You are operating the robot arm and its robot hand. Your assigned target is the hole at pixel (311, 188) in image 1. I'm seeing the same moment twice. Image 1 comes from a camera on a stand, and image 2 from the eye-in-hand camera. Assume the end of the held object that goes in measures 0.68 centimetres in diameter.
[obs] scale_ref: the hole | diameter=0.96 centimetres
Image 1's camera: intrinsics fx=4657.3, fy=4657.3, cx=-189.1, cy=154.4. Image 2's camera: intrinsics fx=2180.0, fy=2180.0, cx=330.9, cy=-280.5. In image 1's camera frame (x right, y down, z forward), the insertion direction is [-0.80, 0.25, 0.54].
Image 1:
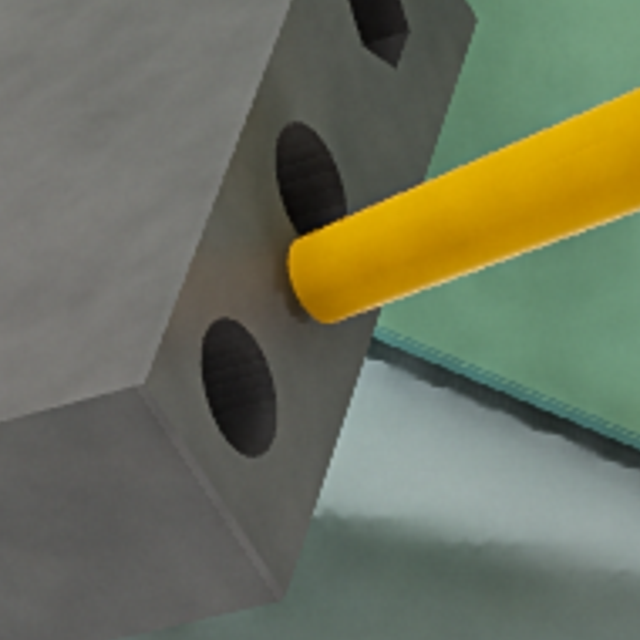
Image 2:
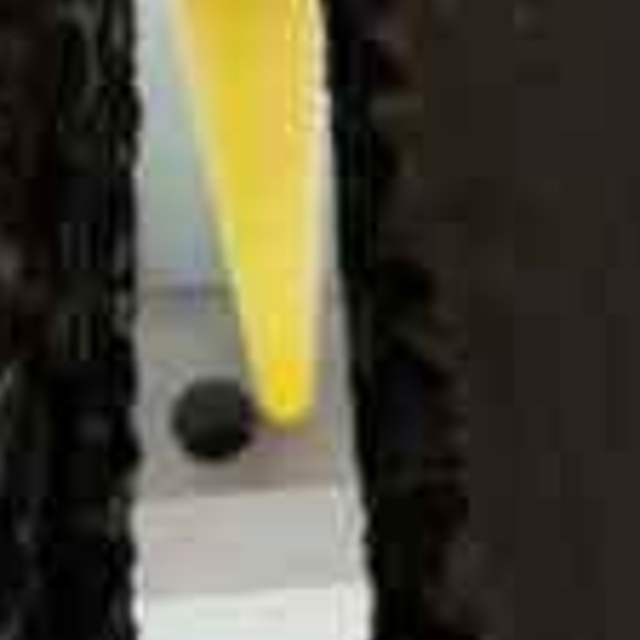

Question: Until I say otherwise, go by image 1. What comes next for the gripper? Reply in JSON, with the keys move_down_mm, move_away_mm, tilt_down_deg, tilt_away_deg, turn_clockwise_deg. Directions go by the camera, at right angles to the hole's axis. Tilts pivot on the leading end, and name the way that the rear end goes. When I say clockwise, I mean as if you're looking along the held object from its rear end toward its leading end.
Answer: {"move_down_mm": -6.2, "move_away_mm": 5.9, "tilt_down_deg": 6, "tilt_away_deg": 3, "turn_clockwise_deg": 0}
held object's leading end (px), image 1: (315, 280)
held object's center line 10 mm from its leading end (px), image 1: (435, 232)
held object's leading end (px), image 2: (286, 391)
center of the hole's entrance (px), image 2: (213, 420)
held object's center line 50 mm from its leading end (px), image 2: (273, 252)
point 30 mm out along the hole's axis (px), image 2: (199, 314)
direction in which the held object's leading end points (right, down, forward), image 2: [0.01, 0.52, 0.85]
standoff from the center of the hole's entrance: 1 mm
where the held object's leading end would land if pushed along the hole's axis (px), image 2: (286, 396)
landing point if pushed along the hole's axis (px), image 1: (298, 285)
